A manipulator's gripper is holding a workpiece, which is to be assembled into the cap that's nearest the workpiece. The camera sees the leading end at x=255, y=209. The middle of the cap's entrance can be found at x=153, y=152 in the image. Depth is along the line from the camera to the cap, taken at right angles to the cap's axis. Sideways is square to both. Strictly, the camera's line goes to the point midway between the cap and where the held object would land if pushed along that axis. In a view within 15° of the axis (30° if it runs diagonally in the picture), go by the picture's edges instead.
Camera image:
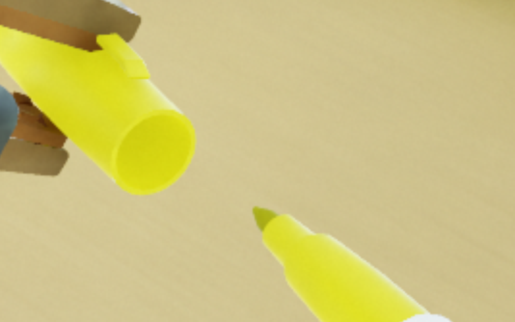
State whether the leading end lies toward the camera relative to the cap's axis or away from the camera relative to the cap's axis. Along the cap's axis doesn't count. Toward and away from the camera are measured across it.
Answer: away
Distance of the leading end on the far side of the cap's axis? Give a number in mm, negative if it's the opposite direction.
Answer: +5.7
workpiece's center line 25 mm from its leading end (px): x=360, y=306
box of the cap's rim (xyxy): [116, 114, 190, 189]
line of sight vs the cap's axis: 41°
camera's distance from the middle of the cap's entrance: 27.1 cm
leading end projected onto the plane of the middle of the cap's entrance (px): x=195, y=153
